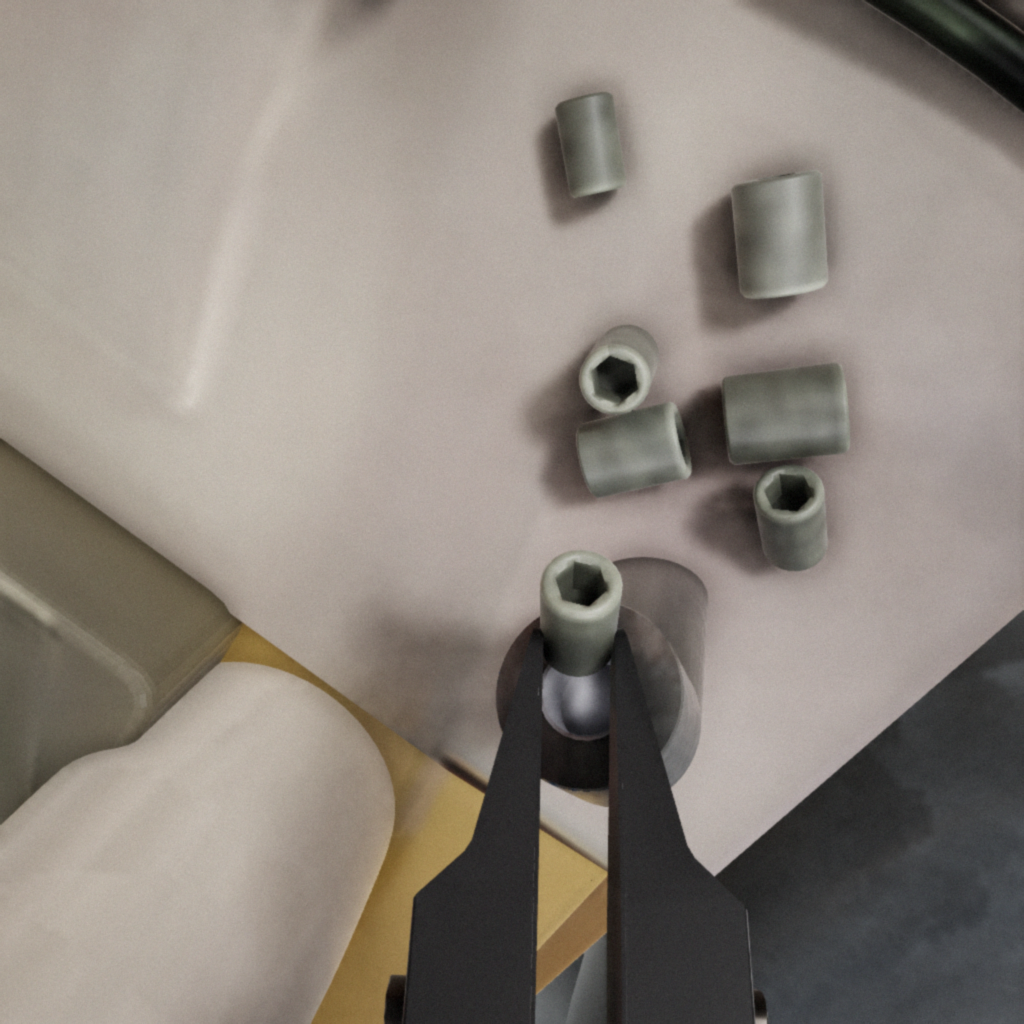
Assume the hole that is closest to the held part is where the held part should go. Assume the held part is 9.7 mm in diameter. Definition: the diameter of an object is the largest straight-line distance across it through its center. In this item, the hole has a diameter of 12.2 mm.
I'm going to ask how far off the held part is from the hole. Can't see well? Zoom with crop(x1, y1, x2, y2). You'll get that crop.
crop(410, 540, 670, 800)
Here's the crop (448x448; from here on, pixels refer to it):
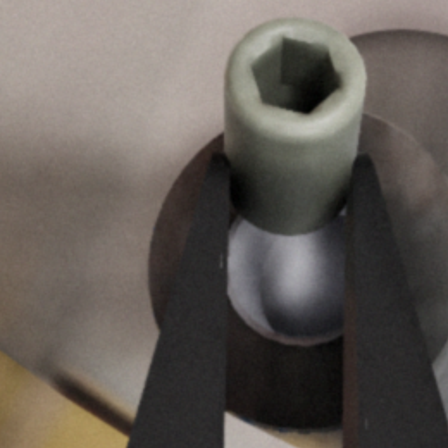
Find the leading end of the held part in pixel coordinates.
(288, 181)
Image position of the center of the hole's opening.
(303, 260)
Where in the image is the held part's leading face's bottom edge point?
(290, 240)
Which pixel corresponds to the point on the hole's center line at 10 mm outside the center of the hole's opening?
(273, 231)
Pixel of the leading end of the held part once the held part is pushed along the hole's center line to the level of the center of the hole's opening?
(306, 202)
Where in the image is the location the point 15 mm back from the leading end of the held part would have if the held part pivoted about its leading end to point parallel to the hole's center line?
(238, 125)
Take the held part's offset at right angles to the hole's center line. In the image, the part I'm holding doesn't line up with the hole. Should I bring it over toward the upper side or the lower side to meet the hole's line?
lower
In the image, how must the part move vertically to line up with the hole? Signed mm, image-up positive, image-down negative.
-4.7 mm
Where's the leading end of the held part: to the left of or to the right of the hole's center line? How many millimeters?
Right, 0.4 mm
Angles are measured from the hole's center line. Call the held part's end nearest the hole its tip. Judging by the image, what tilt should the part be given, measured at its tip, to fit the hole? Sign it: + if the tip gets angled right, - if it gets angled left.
15°
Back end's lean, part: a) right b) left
a
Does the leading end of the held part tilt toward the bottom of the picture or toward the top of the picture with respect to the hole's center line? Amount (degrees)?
Down, 11 deg
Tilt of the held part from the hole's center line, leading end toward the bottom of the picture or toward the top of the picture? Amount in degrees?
Down, 11 deg
